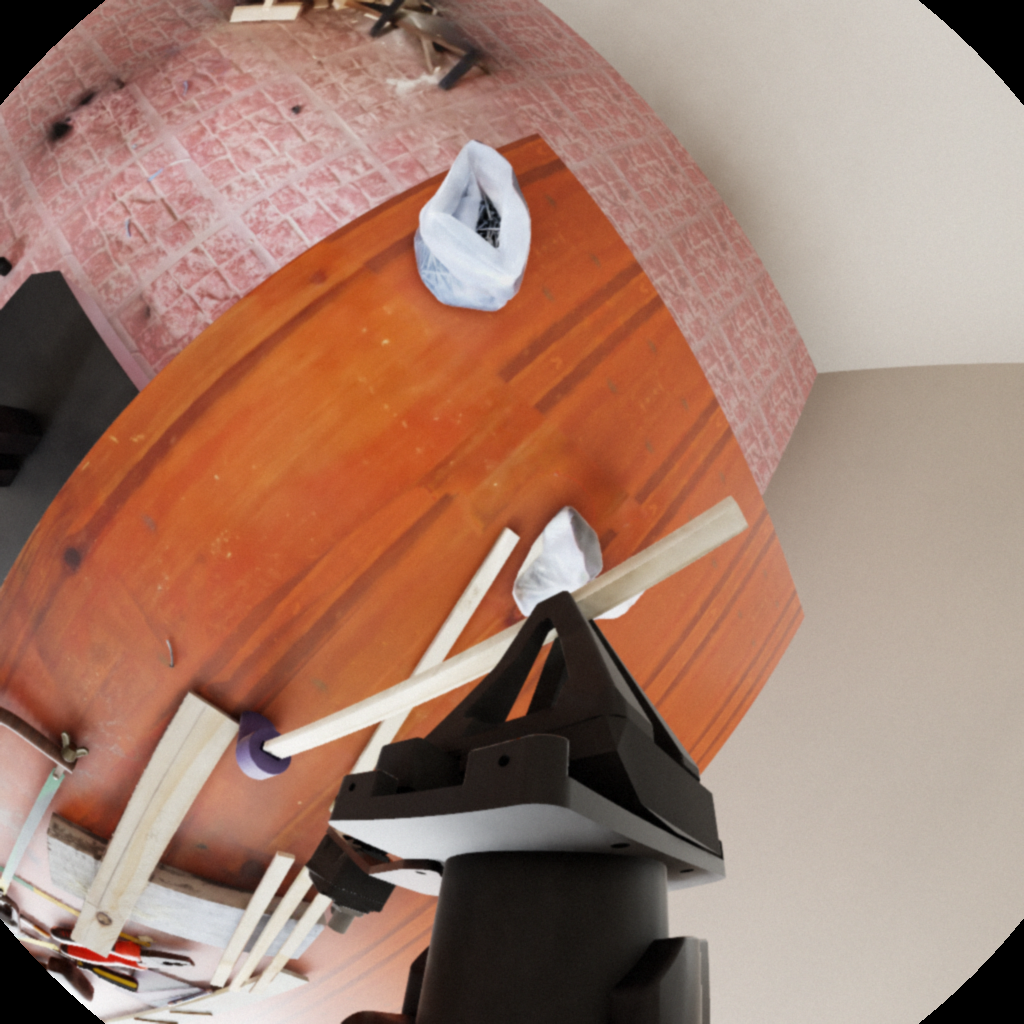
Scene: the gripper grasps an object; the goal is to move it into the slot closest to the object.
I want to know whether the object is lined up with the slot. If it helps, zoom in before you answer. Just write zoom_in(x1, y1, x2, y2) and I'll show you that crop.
zoom_in(220, 700, 320, 800)
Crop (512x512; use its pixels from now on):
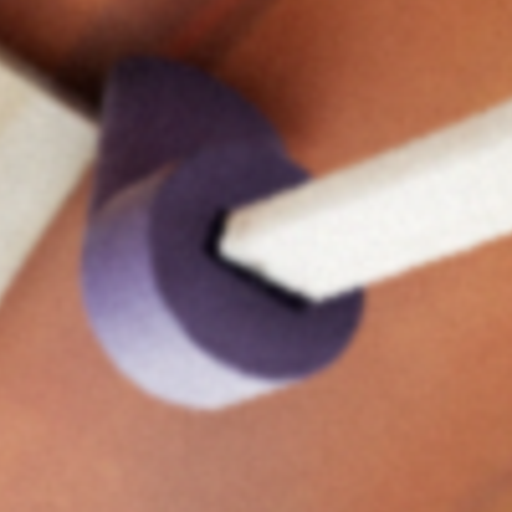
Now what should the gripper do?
Turn the object 6.7 degrees clockwise, as seen from its back end. Then guide it straight in.
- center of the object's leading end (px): (271, 258)
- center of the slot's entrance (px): (259, 261)
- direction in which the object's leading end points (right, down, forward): [-0.79, 0.52, 0.31]
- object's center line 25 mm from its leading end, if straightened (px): (356, 220)
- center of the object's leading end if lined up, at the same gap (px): (272, 255)
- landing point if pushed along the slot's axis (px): (258, 263)
